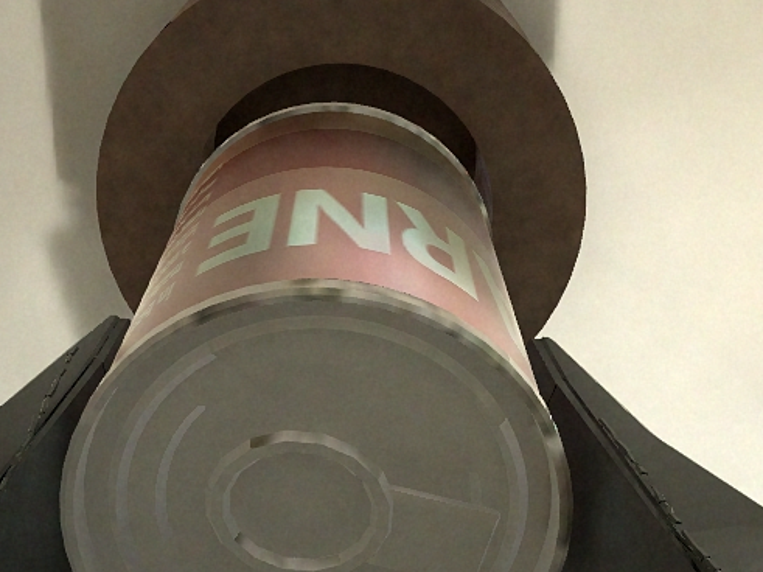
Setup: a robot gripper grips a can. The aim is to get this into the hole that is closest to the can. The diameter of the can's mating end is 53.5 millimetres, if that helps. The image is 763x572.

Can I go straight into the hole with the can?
Yes. It's lined up and straight, so guide it straight in.
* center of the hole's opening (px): x=342, y=214
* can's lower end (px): x=333, y=260
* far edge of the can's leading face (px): x=324, y=402
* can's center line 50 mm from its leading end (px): x=327, y=394
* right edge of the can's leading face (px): x=491, y=271
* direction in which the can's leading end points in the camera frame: [-0.02, -0.41, 0.91]
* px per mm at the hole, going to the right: 5.3

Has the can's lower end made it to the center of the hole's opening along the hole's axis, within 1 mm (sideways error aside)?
no
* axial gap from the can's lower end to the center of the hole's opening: 26.2 mm
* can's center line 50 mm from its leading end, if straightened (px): x=323, y=402
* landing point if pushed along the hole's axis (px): x=337, y=209
